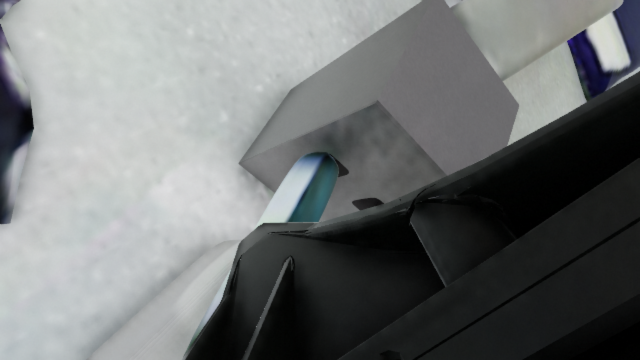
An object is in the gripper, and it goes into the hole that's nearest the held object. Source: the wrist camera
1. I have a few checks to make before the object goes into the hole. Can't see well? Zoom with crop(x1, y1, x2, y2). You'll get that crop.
crop(250, 70, 420, 240)
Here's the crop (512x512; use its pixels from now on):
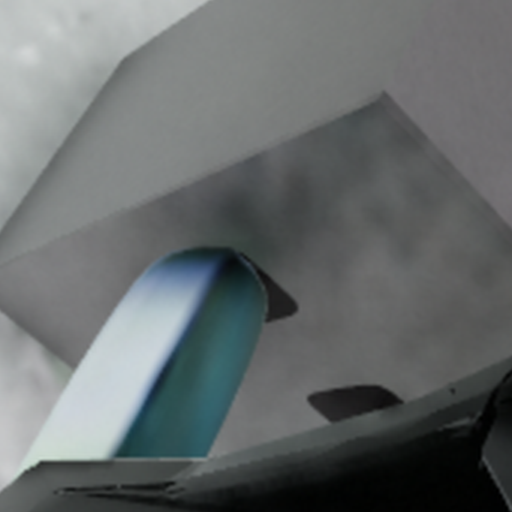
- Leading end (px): (222, 261)

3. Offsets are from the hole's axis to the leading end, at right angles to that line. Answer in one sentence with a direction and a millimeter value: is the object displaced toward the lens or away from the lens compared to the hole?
It is displaced 8 mm toward the lens.

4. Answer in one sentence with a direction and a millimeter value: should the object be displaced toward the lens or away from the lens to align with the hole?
It should be displaced 8 mm away from the lens.
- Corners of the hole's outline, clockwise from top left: (157, 270), (234, 243), (308, 313), (227, 332)

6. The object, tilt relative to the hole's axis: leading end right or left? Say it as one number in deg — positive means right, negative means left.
-1.4
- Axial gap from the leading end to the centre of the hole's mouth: 1 mm
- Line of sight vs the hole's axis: 61.6°
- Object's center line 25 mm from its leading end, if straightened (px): (126, 426)
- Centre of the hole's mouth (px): (230, 290)
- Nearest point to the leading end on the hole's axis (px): (226, 298)

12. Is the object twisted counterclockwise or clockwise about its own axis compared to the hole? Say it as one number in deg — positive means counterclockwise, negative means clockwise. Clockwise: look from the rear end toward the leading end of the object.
-15.9

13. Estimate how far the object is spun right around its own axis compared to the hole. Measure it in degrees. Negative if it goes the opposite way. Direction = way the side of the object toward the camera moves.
15.9
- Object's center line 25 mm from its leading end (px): (130, 430)
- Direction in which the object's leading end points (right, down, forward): [0.43, -0.80, 0.42]
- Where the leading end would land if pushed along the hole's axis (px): (227, 253)
